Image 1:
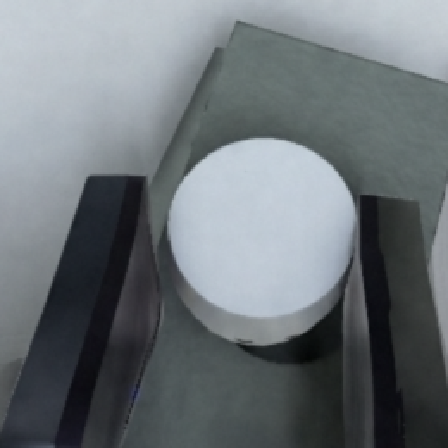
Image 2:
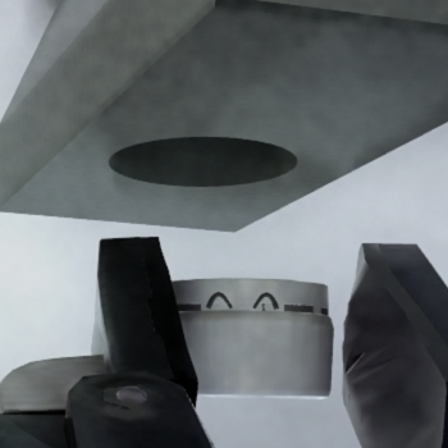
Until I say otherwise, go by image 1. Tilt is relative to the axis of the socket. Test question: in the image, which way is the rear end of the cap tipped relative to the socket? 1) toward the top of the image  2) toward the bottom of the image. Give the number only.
1
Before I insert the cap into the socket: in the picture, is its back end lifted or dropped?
Lifted
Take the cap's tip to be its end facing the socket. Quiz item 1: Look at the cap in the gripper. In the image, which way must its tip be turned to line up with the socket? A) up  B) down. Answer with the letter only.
A
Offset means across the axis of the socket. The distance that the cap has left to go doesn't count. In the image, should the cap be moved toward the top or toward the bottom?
Top
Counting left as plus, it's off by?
4.6 mm
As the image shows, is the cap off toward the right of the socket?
No
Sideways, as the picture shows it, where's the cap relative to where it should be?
Too far left
